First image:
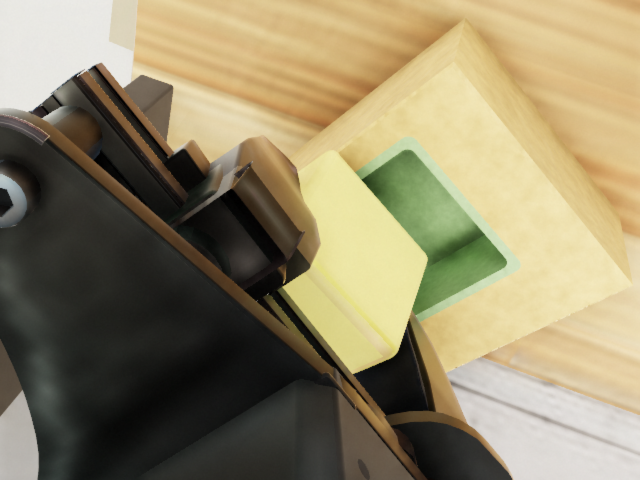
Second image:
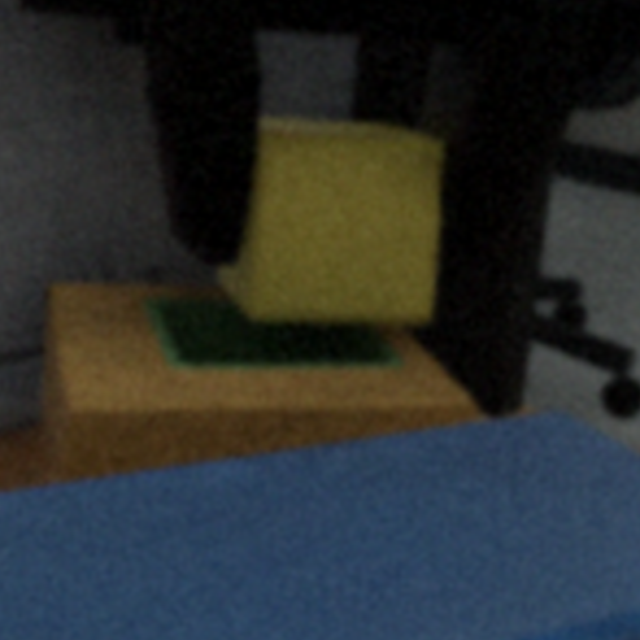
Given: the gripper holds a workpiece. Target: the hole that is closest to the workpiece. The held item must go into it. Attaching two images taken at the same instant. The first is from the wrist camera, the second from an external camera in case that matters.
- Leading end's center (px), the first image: (333, 232)
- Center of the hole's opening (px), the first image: (399, 244)
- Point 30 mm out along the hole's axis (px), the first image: (373, 339)
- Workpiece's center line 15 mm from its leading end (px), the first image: (310, 276)
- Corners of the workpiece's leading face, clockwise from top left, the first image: (240, 211), (334, 143), (432, 255), (331, 308)
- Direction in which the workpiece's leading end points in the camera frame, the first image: [0.31, -0.56, 0.77]
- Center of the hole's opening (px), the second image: (268, 331)
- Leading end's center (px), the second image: (320, 306)
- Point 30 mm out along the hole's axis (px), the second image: (282, 144)
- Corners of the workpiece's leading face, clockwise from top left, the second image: (217, 286), (382, 290), (433, 327), (247, 324)
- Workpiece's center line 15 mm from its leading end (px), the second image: (327, 217)
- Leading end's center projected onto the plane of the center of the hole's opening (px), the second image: (319, 314)
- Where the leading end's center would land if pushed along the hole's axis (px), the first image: (334, 229)

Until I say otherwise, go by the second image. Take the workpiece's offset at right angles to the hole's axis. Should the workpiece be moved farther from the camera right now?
No

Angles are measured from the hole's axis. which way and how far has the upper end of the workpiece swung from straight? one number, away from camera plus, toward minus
+5°

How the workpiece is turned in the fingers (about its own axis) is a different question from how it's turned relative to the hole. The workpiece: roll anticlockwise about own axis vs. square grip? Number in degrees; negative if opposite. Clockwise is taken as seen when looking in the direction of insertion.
6

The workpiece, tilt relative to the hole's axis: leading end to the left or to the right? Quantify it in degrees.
0 degrees

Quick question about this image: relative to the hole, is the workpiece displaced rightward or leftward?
It's displaced rightward.

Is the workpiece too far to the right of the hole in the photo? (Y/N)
Y

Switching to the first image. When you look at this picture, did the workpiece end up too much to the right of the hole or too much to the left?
left
